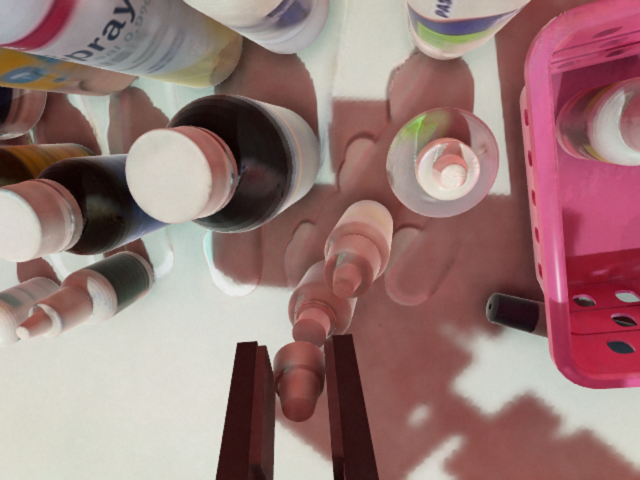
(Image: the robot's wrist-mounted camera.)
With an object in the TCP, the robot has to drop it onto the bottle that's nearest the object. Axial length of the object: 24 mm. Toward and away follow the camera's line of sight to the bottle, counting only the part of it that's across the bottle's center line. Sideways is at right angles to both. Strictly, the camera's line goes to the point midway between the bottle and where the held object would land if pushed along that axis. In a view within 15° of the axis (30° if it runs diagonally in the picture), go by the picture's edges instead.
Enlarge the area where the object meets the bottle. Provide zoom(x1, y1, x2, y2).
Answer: zoom(220, 310, 360, 450)
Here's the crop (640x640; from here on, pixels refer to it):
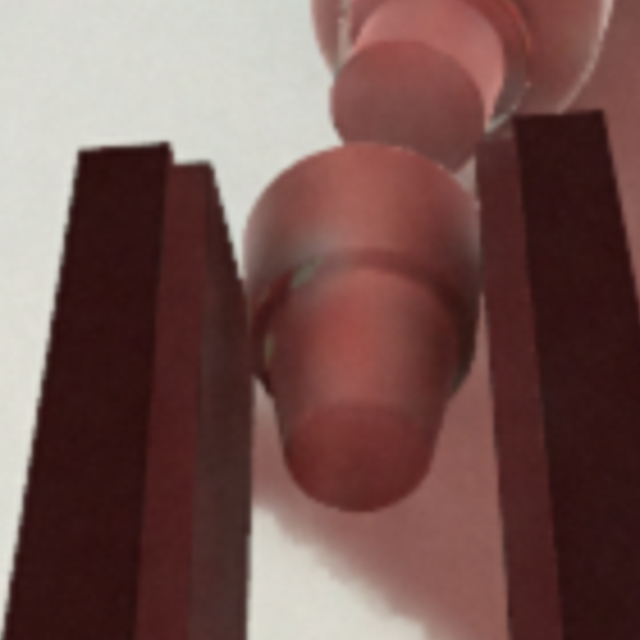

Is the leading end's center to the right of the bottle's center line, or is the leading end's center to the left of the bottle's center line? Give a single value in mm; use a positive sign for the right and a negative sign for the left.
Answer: 1.3

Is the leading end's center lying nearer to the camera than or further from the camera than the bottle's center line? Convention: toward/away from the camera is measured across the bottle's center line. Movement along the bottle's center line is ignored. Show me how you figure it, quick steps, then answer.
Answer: Leading end at (365, 244), bottle at (406, 112)
Gap along the axis ≈ 16.3 mm
Pushed straight on, it lands at (410, 142)
Its miss has a component of 25.2 px further from the camera
Scale that way ≈ 9.68 px/mm
Offset = 25.2 / 9.68 = 2.6 mm
Answer: further
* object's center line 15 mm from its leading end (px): (361, 369)
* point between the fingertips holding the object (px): (357, 239)
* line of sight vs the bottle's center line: 32 degrees
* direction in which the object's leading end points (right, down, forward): [-0.03, -0.31, 0.95]
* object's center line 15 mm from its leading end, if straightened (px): (314, 359)
